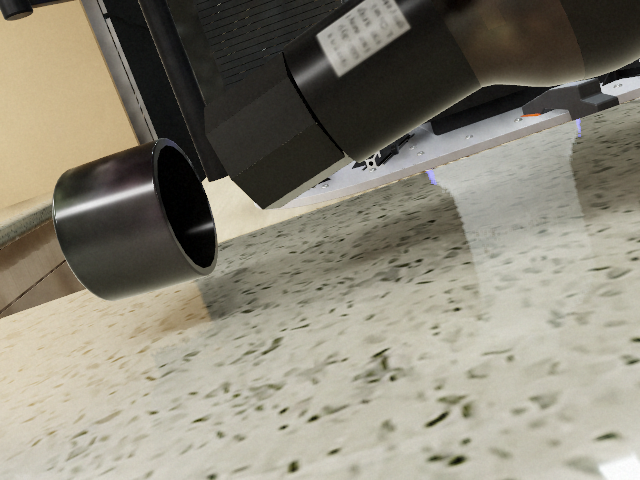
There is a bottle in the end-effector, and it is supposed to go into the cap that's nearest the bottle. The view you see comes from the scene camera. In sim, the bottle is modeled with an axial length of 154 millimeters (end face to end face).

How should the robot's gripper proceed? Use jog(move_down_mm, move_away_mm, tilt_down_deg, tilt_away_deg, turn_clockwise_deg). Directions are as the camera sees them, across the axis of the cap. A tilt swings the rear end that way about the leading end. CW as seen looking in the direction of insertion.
jog(6.6, 0.3, 16, 6, 0)
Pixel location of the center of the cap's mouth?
(187, 206)
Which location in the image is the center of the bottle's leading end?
(242, 159)
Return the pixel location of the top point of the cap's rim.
(166, 144)
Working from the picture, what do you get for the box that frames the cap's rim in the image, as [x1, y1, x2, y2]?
[157, 145, 213, 268]
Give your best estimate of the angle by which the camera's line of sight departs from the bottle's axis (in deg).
72°
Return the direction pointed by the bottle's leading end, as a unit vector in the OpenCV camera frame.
[-0.82, 0.50, 0.28]
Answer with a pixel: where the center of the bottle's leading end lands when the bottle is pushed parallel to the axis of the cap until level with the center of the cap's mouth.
(178, 179)
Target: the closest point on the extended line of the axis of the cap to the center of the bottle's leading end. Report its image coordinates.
(252, 187)
